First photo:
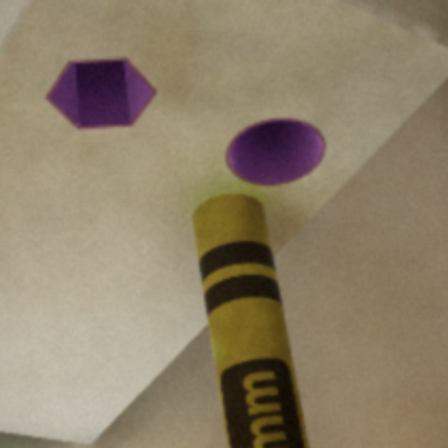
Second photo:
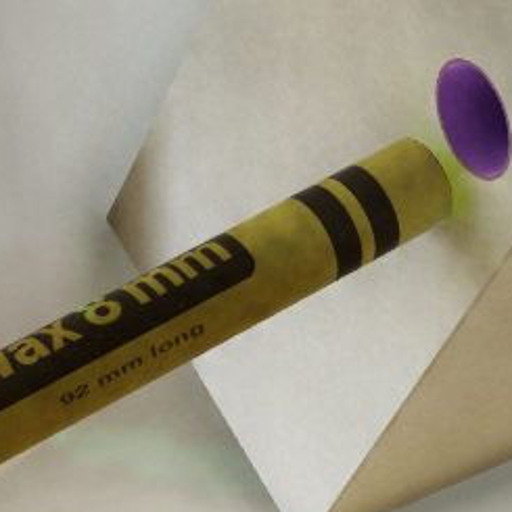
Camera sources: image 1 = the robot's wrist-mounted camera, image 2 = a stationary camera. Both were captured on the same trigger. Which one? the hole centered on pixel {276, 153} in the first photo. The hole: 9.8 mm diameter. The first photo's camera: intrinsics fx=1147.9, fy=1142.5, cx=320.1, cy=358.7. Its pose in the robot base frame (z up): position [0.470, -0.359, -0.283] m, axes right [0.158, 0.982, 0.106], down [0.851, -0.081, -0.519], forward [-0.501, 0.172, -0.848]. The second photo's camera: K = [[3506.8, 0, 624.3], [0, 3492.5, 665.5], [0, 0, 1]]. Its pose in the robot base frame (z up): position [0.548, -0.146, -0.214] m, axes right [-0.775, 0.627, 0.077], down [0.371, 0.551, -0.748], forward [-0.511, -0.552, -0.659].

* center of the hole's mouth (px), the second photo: [473, 119]
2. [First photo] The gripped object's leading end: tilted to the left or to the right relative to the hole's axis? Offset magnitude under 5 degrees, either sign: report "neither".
neither
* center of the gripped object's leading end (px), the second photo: [426, 178]
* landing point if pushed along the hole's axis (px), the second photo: [434, 175]
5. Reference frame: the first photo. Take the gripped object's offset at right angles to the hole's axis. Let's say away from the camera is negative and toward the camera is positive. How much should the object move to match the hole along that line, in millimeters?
+7.4 mm
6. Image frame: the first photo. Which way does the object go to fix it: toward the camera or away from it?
Toward the camera, 7.4 mm.
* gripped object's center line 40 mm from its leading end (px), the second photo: [40, 385]
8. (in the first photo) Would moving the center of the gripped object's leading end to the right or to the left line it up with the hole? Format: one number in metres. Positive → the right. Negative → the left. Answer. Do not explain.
0.0062
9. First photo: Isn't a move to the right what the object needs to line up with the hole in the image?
Yes
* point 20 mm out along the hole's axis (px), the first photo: [304, 310]
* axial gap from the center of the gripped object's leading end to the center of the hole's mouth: 0.0009 m
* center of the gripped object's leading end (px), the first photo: [227, 211]
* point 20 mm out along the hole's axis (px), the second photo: [276, 191]
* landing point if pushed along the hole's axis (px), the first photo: [226, 205]
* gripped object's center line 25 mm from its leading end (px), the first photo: [264, 421]
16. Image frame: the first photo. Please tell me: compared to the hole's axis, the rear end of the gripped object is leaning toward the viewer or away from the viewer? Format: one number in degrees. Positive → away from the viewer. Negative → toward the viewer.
7
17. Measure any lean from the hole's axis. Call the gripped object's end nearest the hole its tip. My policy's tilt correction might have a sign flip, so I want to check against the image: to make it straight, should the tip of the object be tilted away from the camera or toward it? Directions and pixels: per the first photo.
The tip should be tilted away from the camera.
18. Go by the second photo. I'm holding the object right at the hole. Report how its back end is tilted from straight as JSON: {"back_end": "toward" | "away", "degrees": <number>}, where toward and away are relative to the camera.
{"back_end": "away", "degrees": 3}
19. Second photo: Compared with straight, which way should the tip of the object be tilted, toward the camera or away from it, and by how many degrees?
Away from the camera, 3°
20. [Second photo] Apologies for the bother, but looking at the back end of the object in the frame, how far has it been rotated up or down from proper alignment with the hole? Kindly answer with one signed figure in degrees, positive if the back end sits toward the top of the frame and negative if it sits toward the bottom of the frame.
-7°
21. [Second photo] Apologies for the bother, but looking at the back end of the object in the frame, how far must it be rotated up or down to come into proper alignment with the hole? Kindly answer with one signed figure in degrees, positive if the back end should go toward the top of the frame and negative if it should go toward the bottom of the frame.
+7°
